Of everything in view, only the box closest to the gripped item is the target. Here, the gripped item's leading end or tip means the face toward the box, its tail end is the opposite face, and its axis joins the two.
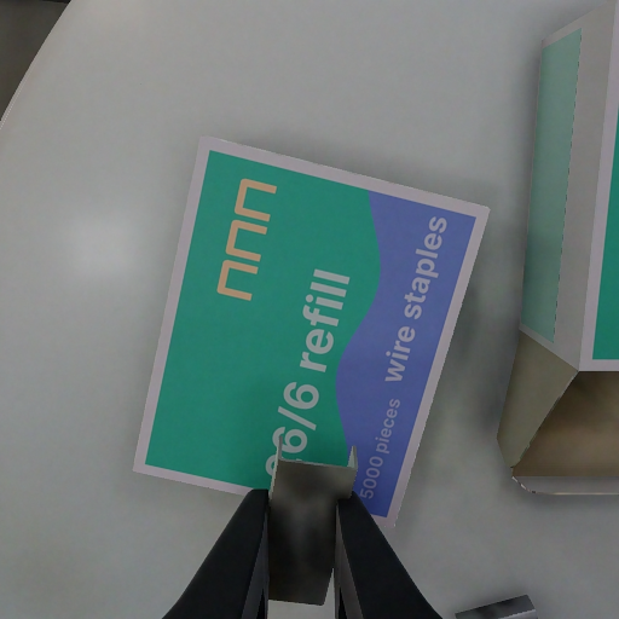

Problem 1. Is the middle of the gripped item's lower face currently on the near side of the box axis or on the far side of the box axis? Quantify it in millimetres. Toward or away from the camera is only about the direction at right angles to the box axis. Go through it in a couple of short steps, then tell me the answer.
Leading end at (303,511), box at (303,345)
Gap along the axis ≈ 15.6 mm
Pushed straight on, it lands at (303,469)
Its miss has a component of 123.1 px to the far side
Scale that way ≈ 4.95 px/mm
Offset = 123.1 / 4.95 = 24.9 mm
Answer: Far side, 24.9 mm

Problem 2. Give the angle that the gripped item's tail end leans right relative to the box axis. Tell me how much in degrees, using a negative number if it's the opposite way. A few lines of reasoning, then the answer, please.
Leading end at (303,511)
10 mm back along its center line: (302,557)
If it were straight, that would be at (303,545)
The difference has a component of 0.5 px left
At about 6.44 px/mm, that's 0.5 / 6.44 = 0.1 mm
Its tail end leans asin(0.1 / 10) = 1° that way, so its leading end points right
Answer: -1

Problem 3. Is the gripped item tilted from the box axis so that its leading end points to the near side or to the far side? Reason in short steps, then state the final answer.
Leading end at (303,511)
10 mm back along its center line: (302,557)
If it were straight, that would be at (303,545)
The difference has a component of 13.5 px to the far side
At about 5.78 px/mm, that's 13.5 / 5.78 = 2.3 mm
Its tail end leans asin(2.3 / 10) = 13° that way, so its leading end points to the near side
Answer: Near side

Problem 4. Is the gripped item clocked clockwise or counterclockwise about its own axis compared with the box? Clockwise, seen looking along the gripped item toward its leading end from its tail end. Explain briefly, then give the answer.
Across its leading end, its midline runs from (267,506) to (338,515)
Matched to the box, that would run from (267,504) to (338,517)
So it's rolled about 5° counterclockwise
Answer: Counterclockwise

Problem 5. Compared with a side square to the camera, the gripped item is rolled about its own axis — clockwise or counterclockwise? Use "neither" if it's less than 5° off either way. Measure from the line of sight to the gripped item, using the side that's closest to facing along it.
Clockwise

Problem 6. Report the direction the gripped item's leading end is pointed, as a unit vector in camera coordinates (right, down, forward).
[0.00, -0.43, 0.90]
